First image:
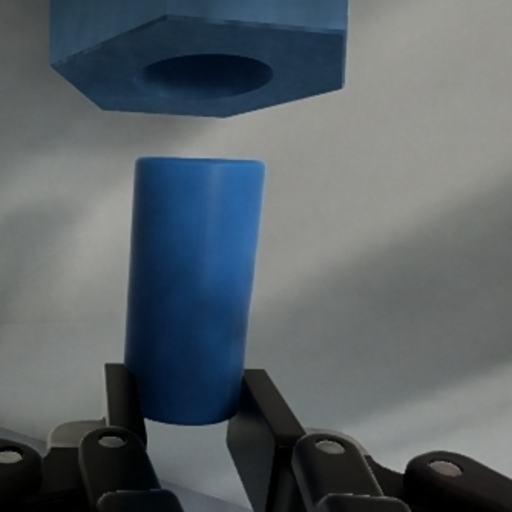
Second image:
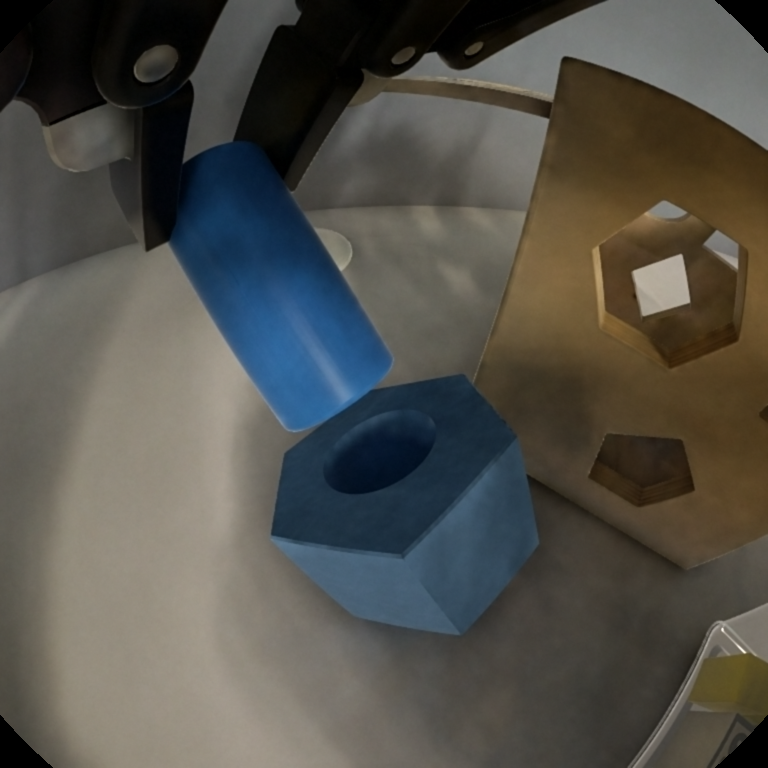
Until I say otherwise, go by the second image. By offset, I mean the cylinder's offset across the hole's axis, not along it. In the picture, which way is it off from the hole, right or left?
left
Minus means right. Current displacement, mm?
1.5 mm
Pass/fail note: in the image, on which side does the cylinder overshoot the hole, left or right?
Left
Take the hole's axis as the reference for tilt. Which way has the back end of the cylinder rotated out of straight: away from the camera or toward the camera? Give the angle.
Away from the camera, 11°
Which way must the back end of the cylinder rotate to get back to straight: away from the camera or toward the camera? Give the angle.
Toward the camera, 11°
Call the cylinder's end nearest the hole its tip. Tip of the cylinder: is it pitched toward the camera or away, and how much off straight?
Toward, 11°
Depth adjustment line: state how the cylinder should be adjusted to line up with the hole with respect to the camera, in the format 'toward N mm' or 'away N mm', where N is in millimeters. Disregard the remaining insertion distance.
toward 1.7 mm
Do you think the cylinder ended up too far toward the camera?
No
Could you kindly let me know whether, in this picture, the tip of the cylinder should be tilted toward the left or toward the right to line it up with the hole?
The tip should be tilted toward the left.
